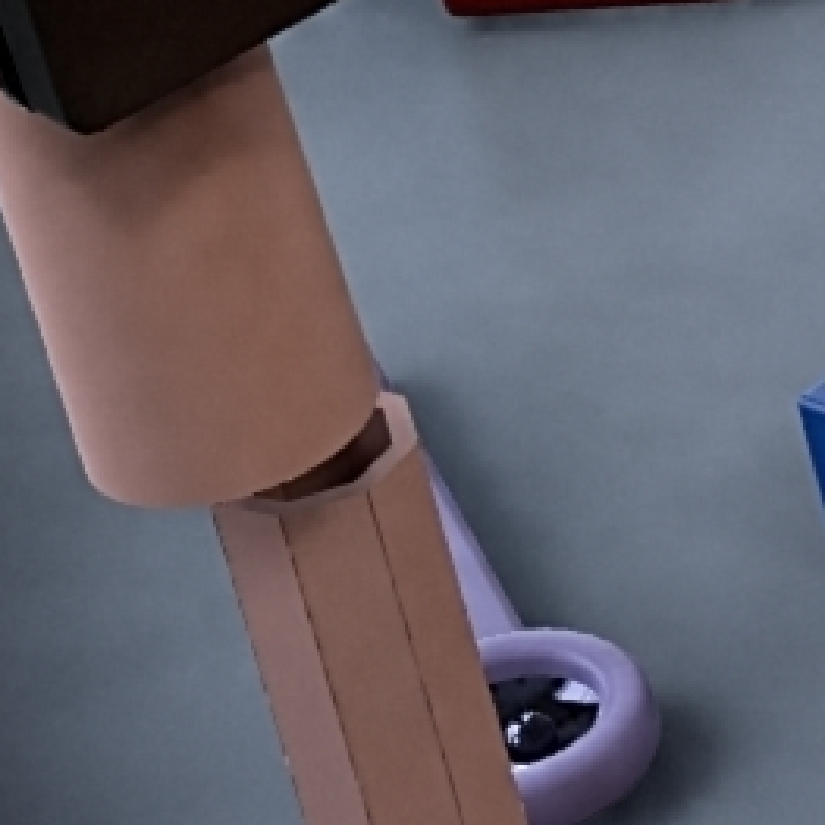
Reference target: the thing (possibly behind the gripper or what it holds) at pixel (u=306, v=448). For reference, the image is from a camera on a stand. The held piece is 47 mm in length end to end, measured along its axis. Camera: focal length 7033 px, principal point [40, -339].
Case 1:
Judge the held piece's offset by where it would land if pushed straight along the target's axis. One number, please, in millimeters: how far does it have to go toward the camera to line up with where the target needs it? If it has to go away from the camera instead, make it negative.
-2.3 mm
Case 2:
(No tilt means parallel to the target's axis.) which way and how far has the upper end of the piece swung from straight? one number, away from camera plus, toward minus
+3°
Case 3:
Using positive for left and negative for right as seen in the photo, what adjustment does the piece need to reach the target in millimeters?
-3.8 mm
